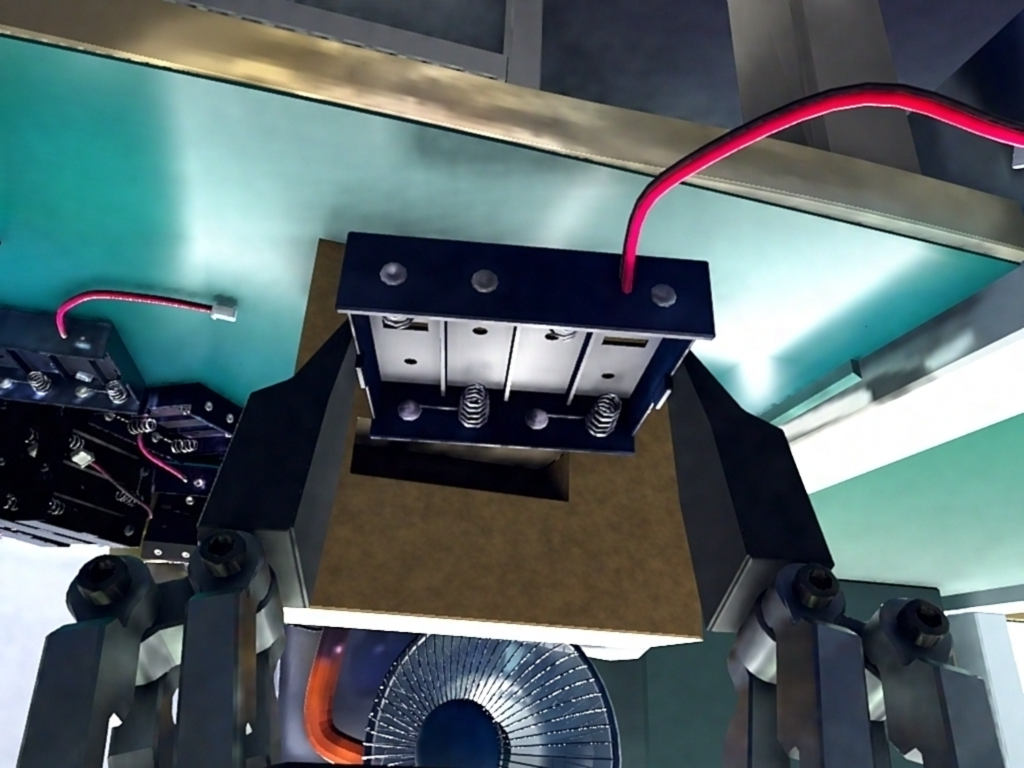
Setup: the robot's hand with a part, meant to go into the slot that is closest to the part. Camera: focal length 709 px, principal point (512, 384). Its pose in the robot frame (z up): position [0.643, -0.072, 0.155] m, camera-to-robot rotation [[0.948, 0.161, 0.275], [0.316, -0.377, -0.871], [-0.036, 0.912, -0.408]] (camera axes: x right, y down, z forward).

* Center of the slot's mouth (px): (466, 460)
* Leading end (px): (504, 418)
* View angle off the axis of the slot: 22°
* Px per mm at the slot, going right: 3.4
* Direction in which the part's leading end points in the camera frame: [-0.08, 0.43, 0.90]
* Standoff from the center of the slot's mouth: 34.7 mm
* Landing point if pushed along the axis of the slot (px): (467, 459)
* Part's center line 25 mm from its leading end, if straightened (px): (540, 378)
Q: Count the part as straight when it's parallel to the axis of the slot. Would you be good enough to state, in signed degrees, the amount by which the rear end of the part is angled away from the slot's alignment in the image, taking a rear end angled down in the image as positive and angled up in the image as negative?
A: -2°
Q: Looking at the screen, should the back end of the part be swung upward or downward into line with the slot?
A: downward
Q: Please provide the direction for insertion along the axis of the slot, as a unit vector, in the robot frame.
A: [0.00, -1.00, 0.00]
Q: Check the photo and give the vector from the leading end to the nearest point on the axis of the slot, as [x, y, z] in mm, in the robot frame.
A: [-0.3, 0.0, 0.5]
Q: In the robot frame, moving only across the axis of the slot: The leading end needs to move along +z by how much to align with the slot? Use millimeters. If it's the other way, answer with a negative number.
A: 0.5
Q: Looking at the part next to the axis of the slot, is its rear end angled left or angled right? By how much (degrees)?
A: 14° left
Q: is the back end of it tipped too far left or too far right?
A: left
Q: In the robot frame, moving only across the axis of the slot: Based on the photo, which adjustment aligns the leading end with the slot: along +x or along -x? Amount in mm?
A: 0.3 mm -x
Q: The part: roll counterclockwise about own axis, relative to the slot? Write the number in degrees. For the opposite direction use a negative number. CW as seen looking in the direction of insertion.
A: 0
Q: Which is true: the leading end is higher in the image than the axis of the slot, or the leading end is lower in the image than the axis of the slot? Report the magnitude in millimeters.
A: 0.5 mm higher
